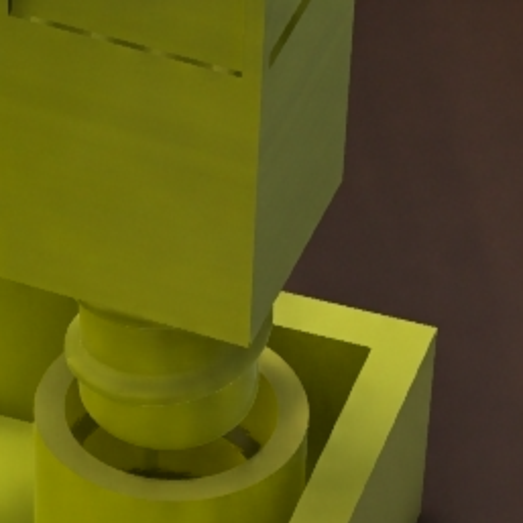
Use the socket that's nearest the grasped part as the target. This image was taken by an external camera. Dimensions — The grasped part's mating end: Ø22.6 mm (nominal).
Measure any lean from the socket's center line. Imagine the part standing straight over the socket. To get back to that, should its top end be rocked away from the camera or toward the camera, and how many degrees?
Away from the camera, 3 degrees.
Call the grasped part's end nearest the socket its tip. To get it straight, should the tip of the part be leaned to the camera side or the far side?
Lean it 3° to the camera side.
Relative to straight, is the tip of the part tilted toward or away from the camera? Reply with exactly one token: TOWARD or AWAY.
AWAY
